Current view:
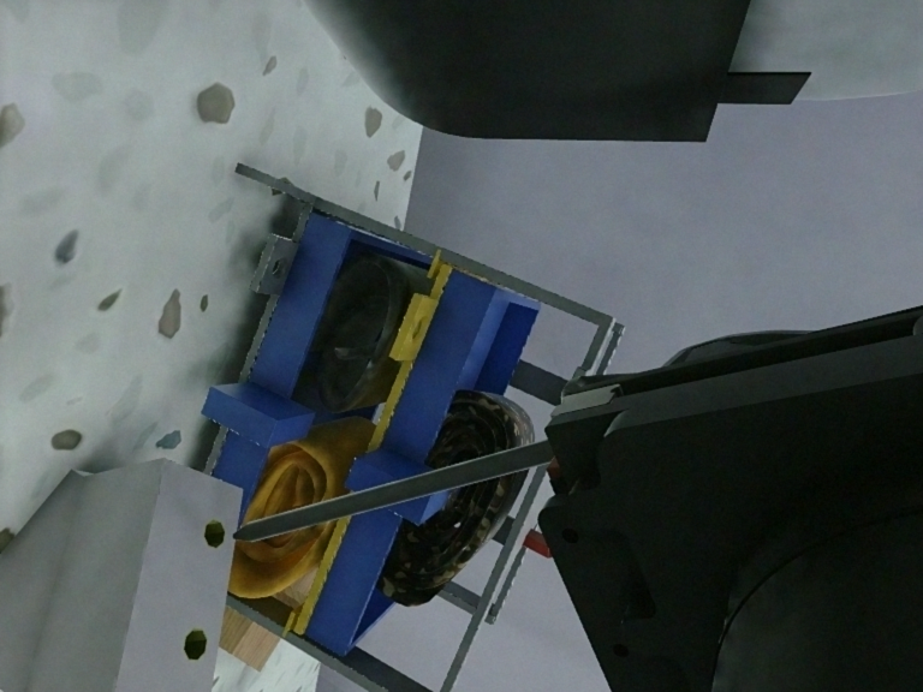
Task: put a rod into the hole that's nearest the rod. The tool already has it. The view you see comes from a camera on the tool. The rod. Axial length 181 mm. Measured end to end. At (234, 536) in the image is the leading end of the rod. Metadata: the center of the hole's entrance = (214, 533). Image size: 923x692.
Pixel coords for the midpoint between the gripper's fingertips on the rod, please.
(762, 379)
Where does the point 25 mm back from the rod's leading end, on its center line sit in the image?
(291, 520)
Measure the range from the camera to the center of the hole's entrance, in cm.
26.3 cm
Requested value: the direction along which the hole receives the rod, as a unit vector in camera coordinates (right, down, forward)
[-0.89, 0.23, 0.40]
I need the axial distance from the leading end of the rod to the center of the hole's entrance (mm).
12
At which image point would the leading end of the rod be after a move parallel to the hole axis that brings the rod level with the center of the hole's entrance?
(208, 540)
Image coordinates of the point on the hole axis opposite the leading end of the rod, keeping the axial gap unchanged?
(240, 529)
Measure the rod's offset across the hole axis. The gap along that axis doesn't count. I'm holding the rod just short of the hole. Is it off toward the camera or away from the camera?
It's off toward the camera.
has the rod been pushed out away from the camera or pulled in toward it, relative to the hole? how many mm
pulled in toward the camera, 3 mm
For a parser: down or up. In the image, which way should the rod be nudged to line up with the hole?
up
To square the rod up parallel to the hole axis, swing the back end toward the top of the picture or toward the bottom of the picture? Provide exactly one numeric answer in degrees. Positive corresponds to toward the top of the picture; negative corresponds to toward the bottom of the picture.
-4.5
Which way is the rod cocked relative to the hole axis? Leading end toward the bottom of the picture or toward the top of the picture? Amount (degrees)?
4.5° down
